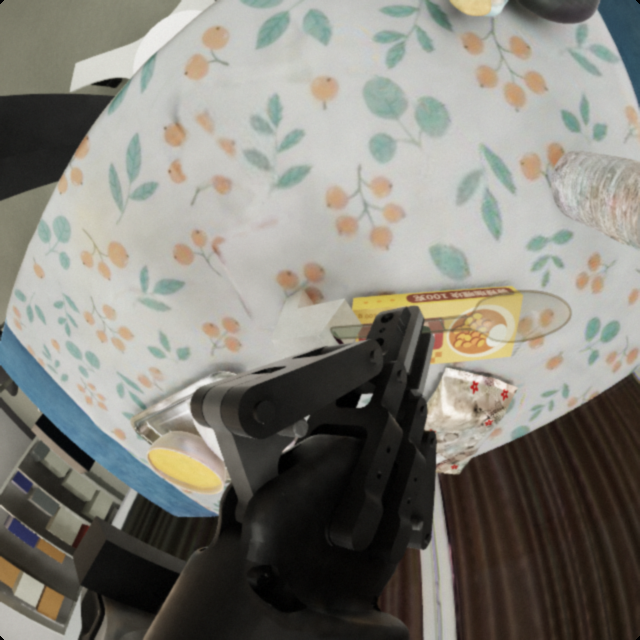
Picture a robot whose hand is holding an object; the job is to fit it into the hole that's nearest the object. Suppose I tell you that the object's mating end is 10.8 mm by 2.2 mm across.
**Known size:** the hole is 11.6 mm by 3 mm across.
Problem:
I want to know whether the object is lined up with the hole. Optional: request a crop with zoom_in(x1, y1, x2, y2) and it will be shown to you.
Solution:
zoom_in(300, 270, 400, 370)
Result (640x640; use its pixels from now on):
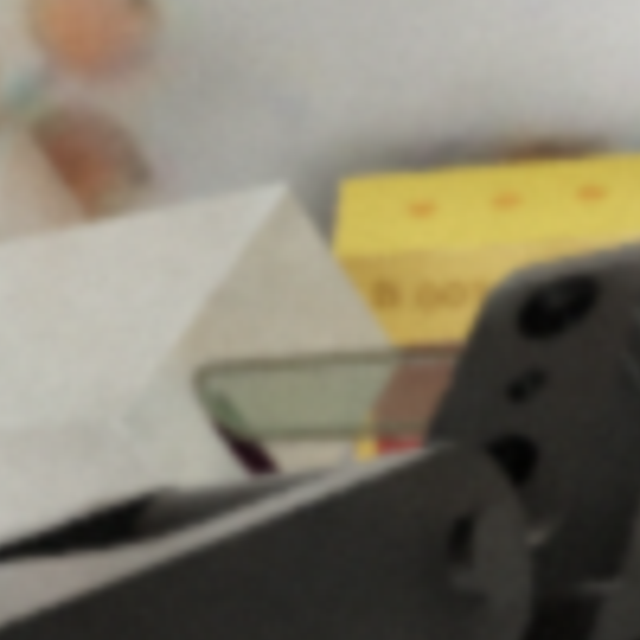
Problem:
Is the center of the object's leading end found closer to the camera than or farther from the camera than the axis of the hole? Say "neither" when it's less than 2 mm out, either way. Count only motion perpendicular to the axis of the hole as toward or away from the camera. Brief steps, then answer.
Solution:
Leading end at [204, 406], hole at [249, 451]
Gap along the axis ≈ 0.2 mm
Pushed straight in, it lands at [202, 406]
Its miss has a component of 42.0 px closer to the camera
Scale that way ≈ 7.27 px/mm
Offset = 42.0 / 7.27 = 5.8 mm
So: Closer
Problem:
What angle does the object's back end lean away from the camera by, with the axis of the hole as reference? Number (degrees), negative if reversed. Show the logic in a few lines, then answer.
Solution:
Leading end at [204, 406]
20 mm back along its center line: [364, 392]
If it were straight, that would be at [362, 389]
The difference has a component of 1.7 px farther from the camera
At about 7.33 px/mm, that's 1.7 / 7.33 = 0.2 mm
Its back end leans asin(0.2 / 20) = 1° that way, so its leading end points closer to the camera
So: 1
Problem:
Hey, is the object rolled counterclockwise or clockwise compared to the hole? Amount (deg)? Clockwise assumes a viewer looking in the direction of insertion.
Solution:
3° counterclockwise
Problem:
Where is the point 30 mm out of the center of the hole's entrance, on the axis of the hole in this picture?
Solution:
[495, 430]
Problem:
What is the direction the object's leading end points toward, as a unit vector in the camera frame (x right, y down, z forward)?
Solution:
[-0.68, 0.09, 0.72]
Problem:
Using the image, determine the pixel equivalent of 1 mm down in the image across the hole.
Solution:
10.3
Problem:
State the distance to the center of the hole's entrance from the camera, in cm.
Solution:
19.3 cm
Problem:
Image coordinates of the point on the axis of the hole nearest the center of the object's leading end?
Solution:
[250, 451]
